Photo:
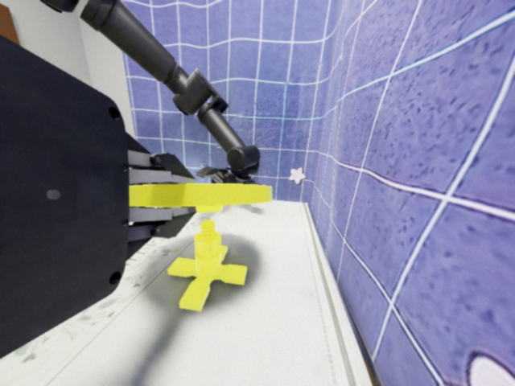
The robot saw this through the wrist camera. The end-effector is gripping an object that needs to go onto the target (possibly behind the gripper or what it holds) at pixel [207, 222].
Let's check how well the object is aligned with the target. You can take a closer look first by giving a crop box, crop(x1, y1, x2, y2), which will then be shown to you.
crop(160, 150, 260, 250)
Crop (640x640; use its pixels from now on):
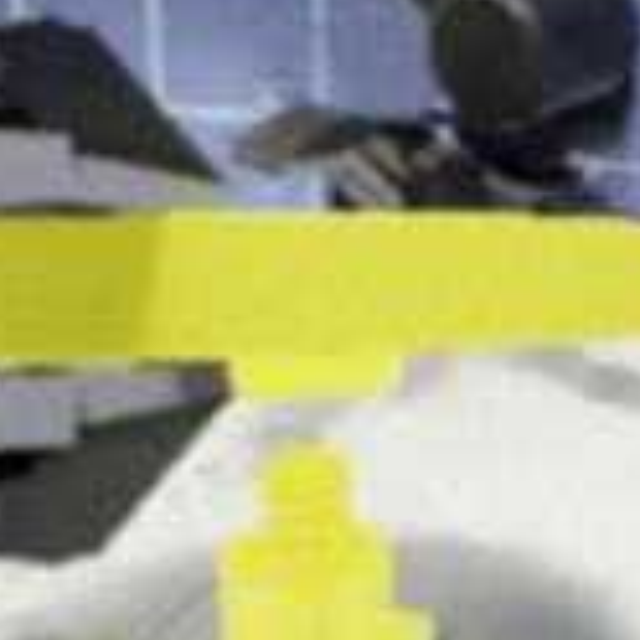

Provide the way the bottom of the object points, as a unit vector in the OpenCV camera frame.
[0.02, 1.00, -0.02]

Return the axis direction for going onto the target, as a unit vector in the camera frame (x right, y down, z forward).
[-0.07, 0.95, 0.29]

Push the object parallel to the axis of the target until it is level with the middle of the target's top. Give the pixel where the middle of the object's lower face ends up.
(312, 464)

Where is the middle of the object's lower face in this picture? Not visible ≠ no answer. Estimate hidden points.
(311, 388)

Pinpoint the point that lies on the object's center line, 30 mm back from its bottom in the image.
(309, 262)

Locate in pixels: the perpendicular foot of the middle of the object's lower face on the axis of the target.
(303, 389)

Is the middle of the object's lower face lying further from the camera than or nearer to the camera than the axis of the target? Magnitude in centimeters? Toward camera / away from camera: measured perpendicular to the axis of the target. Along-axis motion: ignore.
Unclear from this view: probably between 0.20 cm nearer and 1.00 cm further. A closer look or another angle would help.

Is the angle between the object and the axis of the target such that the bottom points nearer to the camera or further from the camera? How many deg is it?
nearer, 19 degrees

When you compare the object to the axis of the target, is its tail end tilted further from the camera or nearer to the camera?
further

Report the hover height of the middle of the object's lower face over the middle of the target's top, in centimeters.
2.00 cm

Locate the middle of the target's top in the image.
(305, 465)
